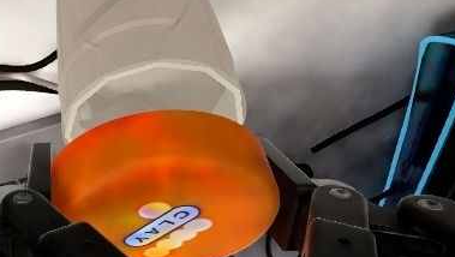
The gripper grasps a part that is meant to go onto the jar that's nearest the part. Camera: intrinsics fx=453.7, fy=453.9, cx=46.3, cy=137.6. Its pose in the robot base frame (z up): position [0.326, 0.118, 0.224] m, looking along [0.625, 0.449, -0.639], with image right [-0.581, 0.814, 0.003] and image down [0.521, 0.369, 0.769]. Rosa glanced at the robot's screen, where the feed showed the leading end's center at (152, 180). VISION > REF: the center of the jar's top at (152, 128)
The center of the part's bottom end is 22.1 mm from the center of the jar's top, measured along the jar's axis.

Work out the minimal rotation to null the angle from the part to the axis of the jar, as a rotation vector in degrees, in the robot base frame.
[1, 0, 0]
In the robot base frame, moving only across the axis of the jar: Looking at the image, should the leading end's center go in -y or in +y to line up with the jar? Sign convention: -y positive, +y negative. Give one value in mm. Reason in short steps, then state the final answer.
Move right ≈ 3.4 mm, along [-0.79, 0.62, 0.00]
Move away from the camera ≈ -0.2 mm, along [0.62, 0.79, 0.00]
y: 3.4 × 0.62 + -0.2 × 0.79 = 2.0 mm
Final answer: -2.0
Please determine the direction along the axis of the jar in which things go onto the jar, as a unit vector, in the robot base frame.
[0.00, 0.00, -1.00]
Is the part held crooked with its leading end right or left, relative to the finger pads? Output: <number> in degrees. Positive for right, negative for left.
0
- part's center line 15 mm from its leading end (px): (159, 219)
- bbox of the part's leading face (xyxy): [46, 108, 263, 229]
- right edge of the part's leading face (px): (264, 161)
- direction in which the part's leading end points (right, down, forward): [-0.01, -0.78, 0.63]
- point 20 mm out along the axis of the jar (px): (160, 173)
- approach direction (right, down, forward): [0.00, -0.77, 0.64]
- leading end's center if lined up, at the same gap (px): (162, 178)
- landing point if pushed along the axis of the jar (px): (143, 130)
